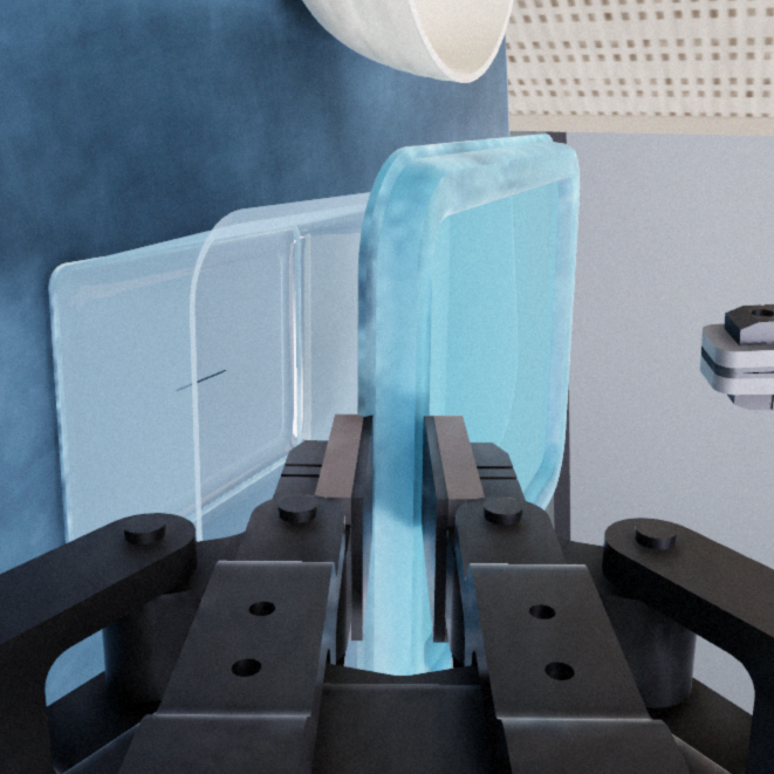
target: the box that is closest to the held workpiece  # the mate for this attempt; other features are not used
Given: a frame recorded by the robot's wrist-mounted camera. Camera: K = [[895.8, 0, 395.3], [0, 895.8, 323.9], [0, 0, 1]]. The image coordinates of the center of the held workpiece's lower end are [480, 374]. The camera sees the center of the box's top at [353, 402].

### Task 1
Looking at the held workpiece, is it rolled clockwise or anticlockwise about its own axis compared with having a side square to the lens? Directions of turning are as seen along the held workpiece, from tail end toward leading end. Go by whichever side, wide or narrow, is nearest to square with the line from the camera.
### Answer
anticlockwise
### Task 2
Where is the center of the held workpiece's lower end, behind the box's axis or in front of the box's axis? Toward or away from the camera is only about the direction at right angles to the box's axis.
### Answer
in front
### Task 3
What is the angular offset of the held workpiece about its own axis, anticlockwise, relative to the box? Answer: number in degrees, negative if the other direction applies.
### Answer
1.4
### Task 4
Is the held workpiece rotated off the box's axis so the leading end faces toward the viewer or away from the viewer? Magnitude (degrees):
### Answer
toward, 1.4 degrees
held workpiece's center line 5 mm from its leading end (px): [499, 377]
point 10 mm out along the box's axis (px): [387, 407]
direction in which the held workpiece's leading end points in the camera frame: [-0.93, -0.10, 0.37]
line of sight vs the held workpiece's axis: 74.3 degrees
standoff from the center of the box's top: 35.6 mm
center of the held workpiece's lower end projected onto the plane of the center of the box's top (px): [351, 358]
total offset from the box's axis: 12.5 mm
